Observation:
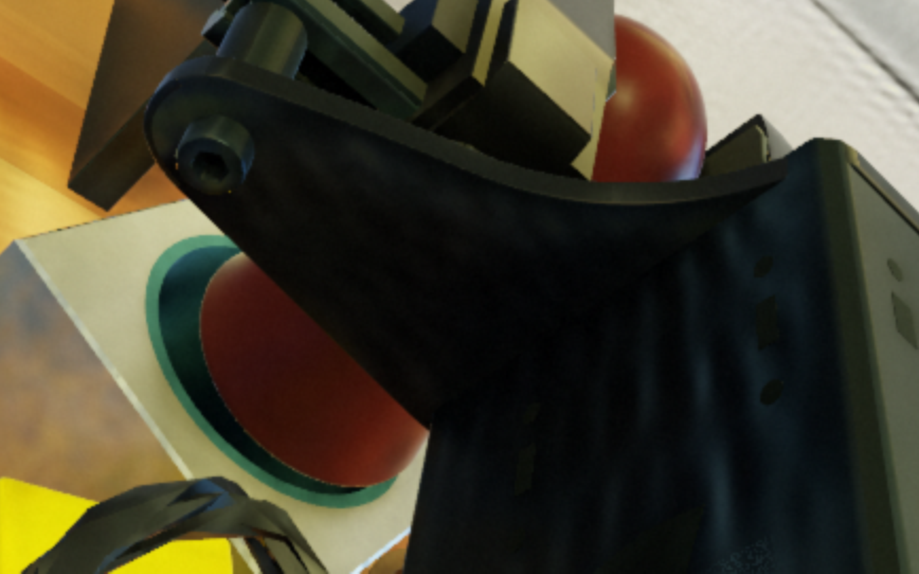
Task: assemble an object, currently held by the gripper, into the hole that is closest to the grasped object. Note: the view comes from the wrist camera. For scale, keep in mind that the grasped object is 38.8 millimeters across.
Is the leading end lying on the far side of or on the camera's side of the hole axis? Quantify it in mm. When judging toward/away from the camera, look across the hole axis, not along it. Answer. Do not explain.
Camera's side, 2.0 mm

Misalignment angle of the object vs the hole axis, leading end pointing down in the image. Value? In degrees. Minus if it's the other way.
0

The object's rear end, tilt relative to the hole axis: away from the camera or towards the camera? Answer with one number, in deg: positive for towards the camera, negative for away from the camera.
+8

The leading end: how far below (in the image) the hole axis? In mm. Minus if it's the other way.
+3.1

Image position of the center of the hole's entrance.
(283, 365)

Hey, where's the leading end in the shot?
(315, 365)

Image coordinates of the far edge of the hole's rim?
(342, 314)

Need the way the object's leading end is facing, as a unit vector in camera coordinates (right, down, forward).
[-0.68, 0.58, 0.45]

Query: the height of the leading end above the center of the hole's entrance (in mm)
5.2 mm

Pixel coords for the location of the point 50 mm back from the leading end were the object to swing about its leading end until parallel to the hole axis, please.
(563, 148)

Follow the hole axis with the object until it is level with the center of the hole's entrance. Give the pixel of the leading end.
(291, 386)
